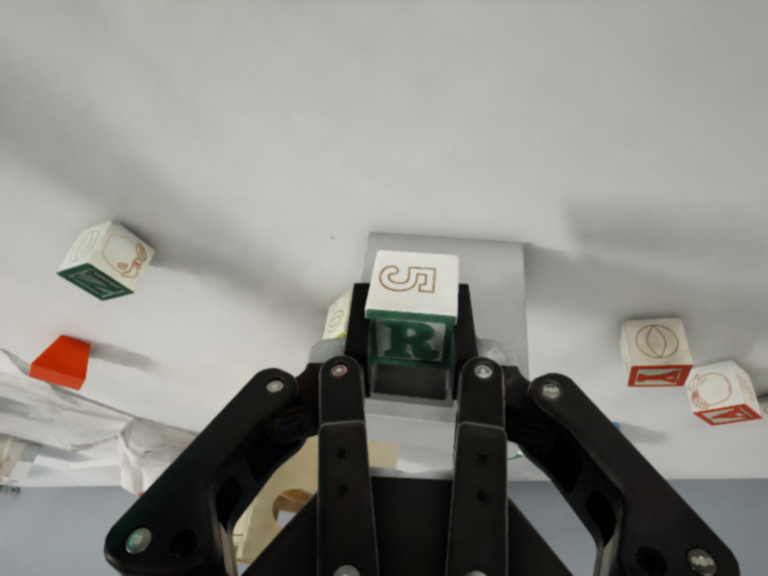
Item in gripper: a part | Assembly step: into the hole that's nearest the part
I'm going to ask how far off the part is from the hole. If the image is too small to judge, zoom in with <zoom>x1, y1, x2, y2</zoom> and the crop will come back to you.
<zoom>310, 220, 530, 440</zoom>
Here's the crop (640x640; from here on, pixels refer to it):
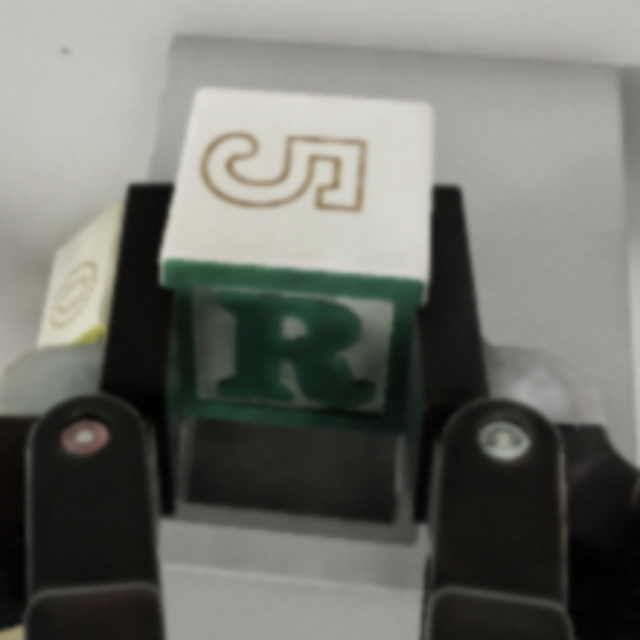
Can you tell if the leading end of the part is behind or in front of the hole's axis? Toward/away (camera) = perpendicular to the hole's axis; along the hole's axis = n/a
behind
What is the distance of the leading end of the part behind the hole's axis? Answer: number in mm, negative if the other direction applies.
2
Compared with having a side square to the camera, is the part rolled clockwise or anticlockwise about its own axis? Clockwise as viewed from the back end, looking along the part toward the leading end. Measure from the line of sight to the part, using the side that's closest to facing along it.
clockwise
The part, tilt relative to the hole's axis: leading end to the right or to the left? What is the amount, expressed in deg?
0.0 deg
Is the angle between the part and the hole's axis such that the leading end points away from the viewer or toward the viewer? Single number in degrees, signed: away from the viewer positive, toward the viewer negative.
-11.5
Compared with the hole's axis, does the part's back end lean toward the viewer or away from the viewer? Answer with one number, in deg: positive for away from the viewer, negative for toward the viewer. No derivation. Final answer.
11.5
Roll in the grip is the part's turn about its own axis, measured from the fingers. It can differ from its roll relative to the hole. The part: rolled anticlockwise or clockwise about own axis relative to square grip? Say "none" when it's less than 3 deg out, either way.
clockwise
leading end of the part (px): (298,336)
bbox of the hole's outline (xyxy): [174, 308, 408, 525]
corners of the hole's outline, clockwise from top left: (203,308), (408,327), (398,525), (174,501)
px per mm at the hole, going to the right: 6.9
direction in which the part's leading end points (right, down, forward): [0.03, 0.71, 0.70]
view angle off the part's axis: 39.4 deg
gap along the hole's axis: 20 mm
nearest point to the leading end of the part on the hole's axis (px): (297,349)
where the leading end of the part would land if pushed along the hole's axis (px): (296,399)
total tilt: 11.5 deg
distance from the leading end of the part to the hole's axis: 2 mm
